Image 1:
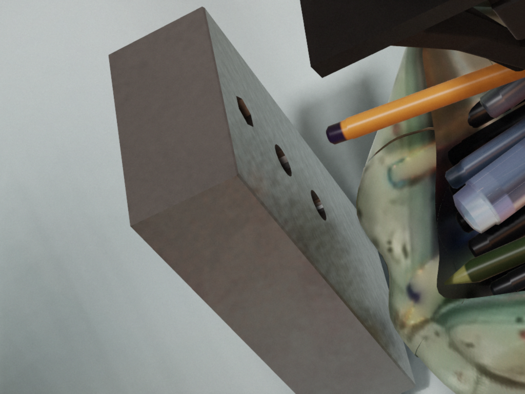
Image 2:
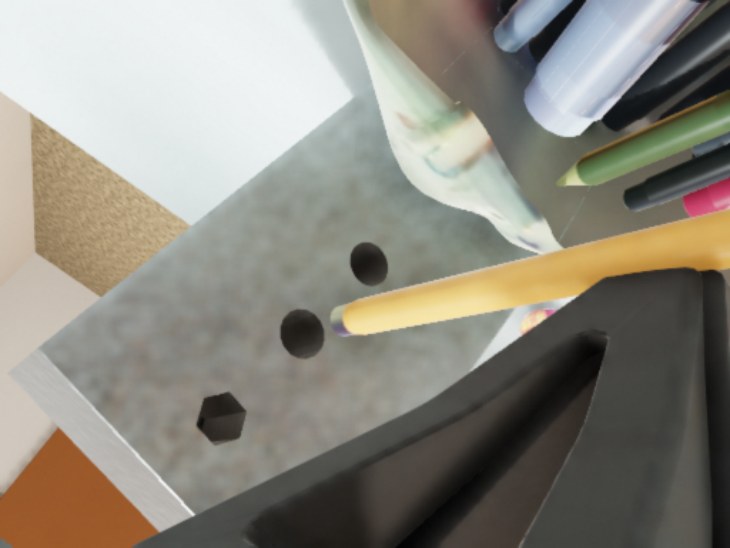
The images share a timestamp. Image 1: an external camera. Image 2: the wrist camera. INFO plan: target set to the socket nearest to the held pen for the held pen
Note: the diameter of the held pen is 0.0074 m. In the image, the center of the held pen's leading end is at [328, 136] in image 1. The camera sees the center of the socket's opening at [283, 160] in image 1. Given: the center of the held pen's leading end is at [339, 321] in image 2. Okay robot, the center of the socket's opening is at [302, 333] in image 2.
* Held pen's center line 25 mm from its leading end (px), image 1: [398, 111]
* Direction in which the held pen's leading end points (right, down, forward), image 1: [-0.90, 0.32, 0.28]
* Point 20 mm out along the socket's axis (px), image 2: [347, 318]
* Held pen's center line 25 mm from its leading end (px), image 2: [418, 304]
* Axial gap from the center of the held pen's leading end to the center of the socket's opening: 17.6 mm
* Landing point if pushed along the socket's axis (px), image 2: [300, 335]
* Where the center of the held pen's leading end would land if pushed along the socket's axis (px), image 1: [282, 158]
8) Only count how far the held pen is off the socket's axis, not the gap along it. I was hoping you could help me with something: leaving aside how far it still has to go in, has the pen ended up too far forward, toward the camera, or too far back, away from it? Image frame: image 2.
forward
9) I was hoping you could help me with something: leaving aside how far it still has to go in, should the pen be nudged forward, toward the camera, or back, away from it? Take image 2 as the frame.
back
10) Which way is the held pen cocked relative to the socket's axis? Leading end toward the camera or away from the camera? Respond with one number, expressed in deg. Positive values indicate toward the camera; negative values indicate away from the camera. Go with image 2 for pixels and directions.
4
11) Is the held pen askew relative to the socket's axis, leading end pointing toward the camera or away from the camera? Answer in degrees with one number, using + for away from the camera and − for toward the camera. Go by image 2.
-4
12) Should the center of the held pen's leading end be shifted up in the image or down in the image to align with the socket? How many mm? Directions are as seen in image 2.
Up, 0.1 mm
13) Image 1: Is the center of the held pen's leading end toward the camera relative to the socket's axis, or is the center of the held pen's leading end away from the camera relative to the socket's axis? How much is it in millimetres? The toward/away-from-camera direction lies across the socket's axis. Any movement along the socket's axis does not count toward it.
Toward, 0.4 mm
